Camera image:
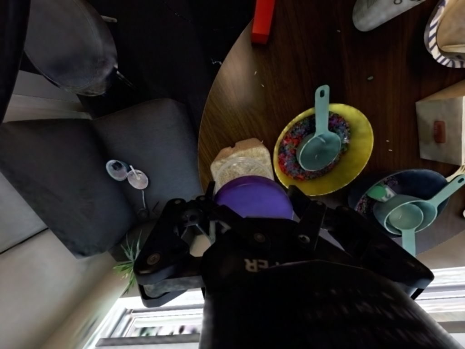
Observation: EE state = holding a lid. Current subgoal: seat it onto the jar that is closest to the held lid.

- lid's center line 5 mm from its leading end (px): (250, 213)
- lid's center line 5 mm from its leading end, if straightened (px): (250, 212)
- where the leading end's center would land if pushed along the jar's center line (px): (248, 195)
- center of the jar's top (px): (243, 190)
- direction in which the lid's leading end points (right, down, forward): [-0.01, -0.44, 0.90]
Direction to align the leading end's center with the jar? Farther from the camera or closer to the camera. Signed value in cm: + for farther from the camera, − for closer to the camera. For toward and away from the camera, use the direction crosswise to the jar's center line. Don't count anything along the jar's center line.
-0.93
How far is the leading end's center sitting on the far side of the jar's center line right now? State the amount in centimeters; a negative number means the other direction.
0.93
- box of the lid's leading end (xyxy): [211, 175, 288, 237]
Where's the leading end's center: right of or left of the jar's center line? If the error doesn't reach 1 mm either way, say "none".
right
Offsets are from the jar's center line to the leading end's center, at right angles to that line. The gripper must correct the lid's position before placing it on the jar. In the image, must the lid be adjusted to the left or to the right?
To the left
